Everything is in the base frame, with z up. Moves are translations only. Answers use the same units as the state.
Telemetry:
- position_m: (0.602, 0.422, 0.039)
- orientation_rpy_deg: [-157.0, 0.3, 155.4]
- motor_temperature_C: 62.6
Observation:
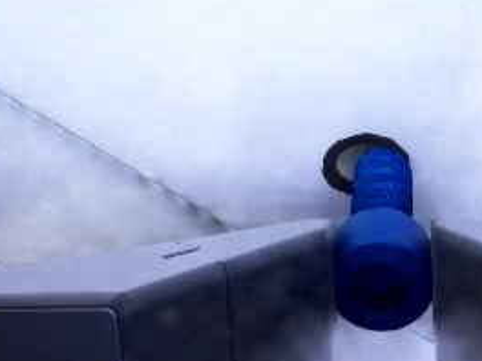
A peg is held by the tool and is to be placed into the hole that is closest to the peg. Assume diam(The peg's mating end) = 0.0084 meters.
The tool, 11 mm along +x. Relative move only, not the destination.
(0.011, 0.000, 0.000)
